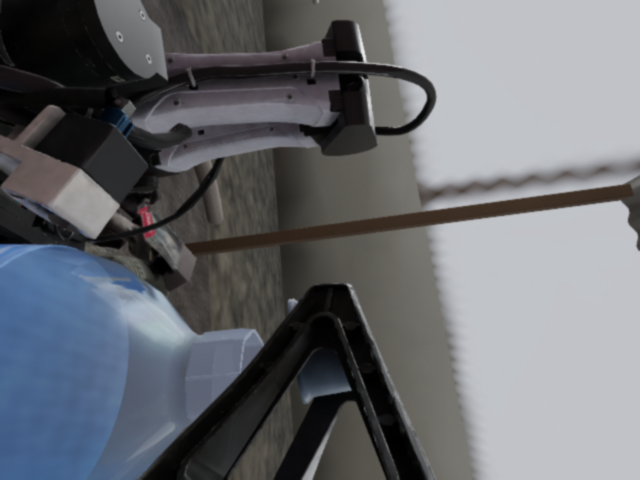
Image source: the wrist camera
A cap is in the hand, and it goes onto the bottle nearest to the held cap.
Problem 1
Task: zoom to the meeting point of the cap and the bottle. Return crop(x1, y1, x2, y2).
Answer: crop(150, 270, 360, 480)
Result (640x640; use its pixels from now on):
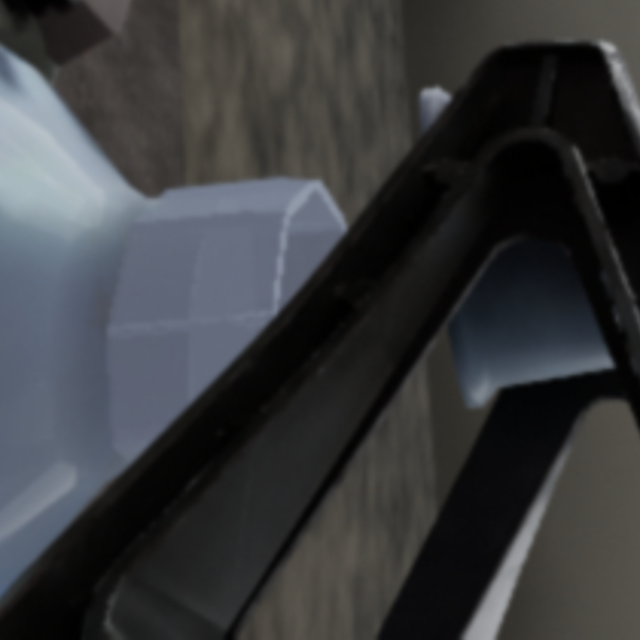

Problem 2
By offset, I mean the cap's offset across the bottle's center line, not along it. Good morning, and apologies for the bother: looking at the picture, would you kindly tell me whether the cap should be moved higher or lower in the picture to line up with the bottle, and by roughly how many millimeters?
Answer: Lower, by 6.1 mm

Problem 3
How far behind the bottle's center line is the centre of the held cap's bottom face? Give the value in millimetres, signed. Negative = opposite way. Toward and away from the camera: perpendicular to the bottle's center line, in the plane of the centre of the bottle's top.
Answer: +7.3

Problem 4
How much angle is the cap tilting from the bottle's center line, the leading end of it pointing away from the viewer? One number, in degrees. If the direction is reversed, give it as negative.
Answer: -6

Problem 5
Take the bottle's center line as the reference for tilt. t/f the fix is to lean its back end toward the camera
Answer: true

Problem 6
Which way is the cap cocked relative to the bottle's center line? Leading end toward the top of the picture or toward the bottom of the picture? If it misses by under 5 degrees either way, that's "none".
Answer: none
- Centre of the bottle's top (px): (322, 316)
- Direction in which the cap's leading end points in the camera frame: [-0.99, 0.16, -0.03]
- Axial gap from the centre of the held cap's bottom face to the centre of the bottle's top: 12.2 mm
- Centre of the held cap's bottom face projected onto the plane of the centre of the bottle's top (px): (339, 254)
